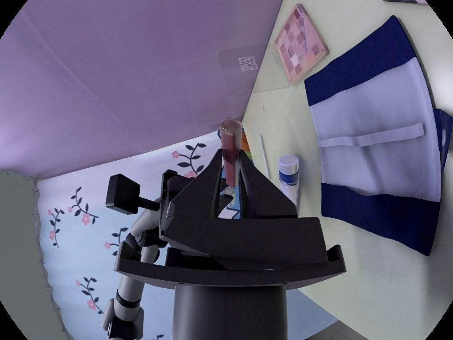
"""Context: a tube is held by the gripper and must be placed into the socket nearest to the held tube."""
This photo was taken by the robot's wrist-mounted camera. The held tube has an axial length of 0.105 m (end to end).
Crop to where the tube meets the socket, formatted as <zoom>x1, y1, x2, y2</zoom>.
<zoom>170, 120, 270, 220</zoom>
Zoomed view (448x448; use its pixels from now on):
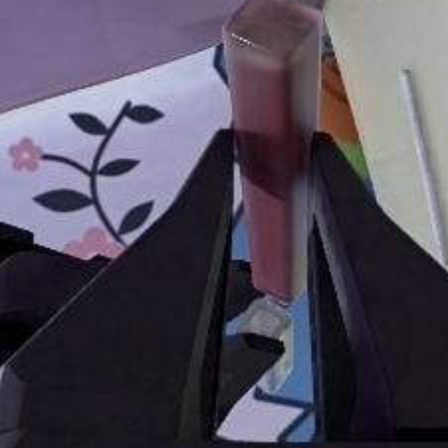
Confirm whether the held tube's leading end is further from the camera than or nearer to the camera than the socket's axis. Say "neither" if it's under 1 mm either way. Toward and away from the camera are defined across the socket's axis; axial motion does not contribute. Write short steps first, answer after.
Leading end at (284, 295), socket at (263, 323)
Gap along the axis ≈ 3.2 mm
Pushed straight in, it lands at (284, 300)
Its miss has a component of 21.7 px further from the camera
Scale that way ≈ 3.5 px/mm
Offset = 21.7 / 3.5 = 6.2 mm
=> further
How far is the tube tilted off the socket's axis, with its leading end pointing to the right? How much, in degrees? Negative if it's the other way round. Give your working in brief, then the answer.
Leading end at (284, 295)
50 mm back along its center line: (279, 202)
If it were straight, that would be at (280, 199)
The difference has a component of 1.1 px to the left
At about 4.83 px/mm, that's 1.1 / 4.83 = 0.2 mm
Its rear end leans asin(0.2 / 50) = 0° that way
=> 0
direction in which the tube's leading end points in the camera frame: [0.05, 0.47, 0.88]
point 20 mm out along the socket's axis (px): (260, 293)
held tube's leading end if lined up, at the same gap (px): (263, 319)
